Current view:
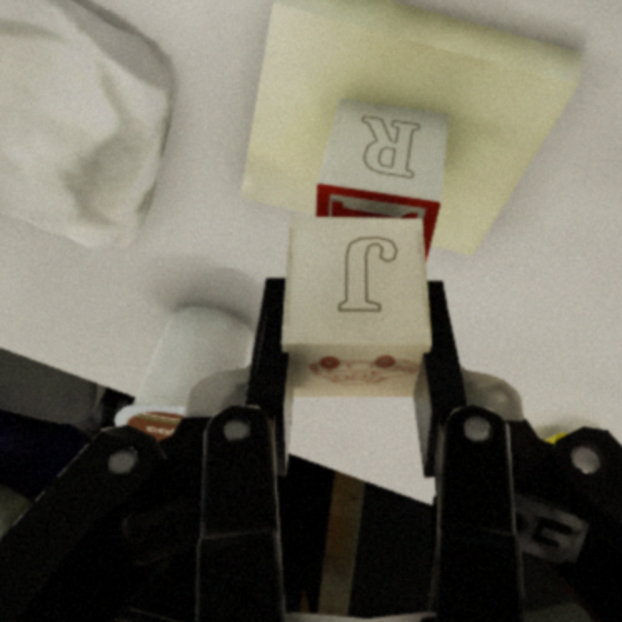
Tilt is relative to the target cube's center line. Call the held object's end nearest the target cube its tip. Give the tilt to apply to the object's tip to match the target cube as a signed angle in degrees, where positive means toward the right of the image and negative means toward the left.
+9°
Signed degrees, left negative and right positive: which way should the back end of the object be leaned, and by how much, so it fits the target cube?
-9°
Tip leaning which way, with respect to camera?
Toward the camera.
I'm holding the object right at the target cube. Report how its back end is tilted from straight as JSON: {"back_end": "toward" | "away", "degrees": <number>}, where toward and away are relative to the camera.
{"back_end": "away", "degrees": 4}
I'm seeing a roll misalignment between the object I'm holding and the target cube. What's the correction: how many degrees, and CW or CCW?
2° CW
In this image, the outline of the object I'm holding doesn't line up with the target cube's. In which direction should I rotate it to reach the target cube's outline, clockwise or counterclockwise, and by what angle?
Clockwise, 2°.
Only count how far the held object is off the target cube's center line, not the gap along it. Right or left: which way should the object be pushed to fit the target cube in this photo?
It should be pushed to the right.
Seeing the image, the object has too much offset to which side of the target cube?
The left
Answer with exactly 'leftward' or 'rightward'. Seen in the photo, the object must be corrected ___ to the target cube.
rightward
